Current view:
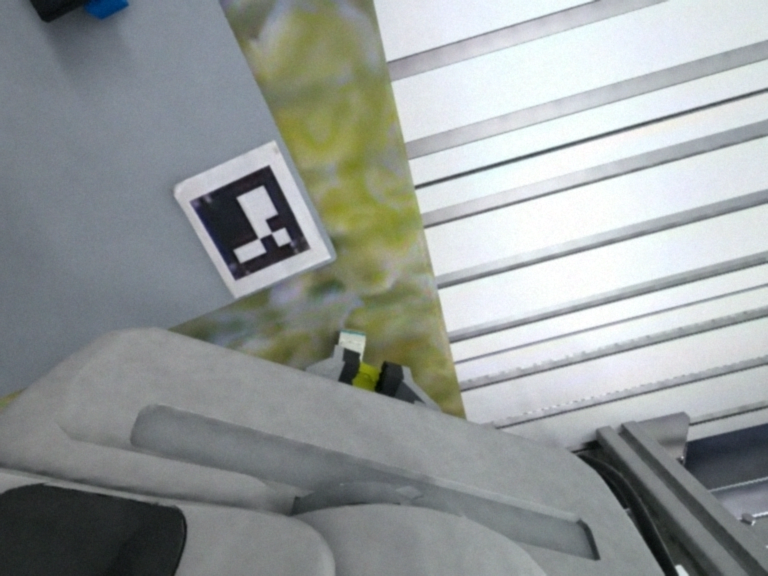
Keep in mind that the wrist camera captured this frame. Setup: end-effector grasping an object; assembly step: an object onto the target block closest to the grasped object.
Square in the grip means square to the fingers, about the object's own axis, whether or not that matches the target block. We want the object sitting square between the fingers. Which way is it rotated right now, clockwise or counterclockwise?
Right now it's rotated clockwise, by 8°.
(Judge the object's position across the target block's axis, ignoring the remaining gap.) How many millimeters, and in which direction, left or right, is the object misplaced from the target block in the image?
8 mm, right
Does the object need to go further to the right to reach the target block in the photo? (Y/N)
N
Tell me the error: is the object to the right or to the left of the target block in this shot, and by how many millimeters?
To the right, 8 millimeters
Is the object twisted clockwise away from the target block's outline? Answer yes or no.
Yes
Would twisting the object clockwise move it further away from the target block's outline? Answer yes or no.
Yes
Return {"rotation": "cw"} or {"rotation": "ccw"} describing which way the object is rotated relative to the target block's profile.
{"rotation": "cw"}
